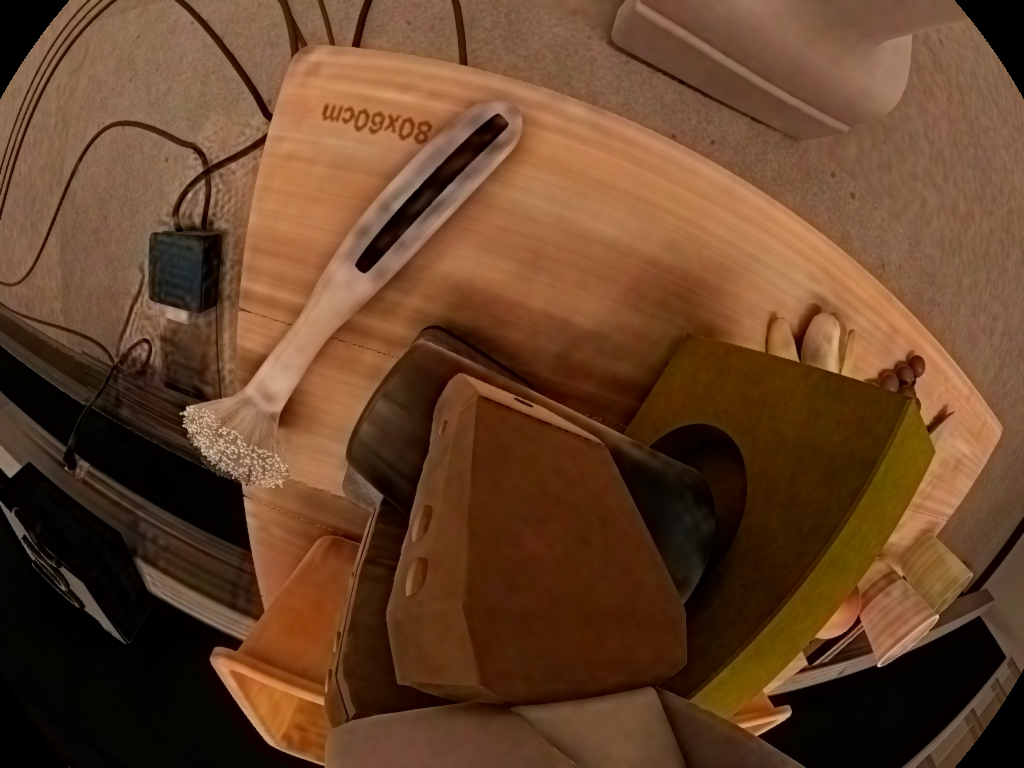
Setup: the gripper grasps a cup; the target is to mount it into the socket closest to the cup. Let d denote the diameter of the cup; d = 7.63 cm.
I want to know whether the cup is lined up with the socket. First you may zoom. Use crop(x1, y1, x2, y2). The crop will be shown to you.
crop(270, 208, 830, 768)
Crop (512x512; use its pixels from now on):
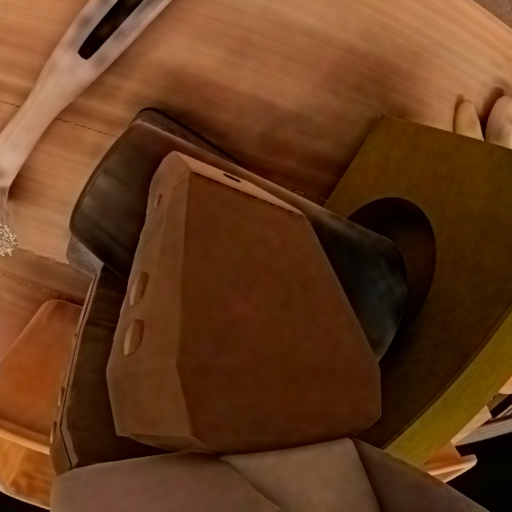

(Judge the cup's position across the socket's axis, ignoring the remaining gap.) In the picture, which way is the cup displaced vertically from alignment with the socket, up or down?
Down

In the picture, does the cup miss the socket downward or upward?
It misses downward in the picture.

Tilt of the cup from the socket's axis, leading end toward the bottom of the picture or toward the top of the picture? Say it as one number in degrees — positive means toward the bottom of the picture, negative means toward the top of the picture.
3

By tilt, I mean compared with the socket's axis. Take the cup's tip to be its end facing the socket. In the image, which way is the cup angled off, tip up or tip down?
Tip down

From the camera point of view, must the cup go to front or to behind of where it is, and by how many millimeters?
To behind, 4.9 mm

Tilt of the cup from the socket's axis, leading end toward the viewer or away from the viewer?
Toward

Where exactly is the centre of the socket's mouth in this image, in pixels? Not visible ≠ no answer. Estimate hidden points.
[362, 275]

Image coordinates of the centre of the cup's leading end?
[337, 315]

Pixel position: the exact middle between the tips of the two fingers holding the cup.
[159, 217]

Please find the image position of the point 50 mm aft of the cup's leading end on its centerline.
[235, 260]

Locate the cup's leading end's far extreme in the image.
[302, 294]

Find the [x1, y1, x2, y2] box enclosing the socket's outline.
[304, 197, 435, 361]

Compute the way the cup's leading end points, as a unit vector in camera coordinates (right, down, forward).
[0.84, 0.53, 0.10]

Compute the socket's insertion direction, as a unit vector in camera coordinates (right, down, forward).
[0.84, 0.49, 0.23]

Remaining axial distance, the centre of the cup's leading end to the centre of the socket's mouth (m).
0.0064 m

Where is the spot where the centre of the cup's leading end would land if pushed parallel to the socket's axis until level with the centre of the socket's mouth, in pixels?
[348, 320]
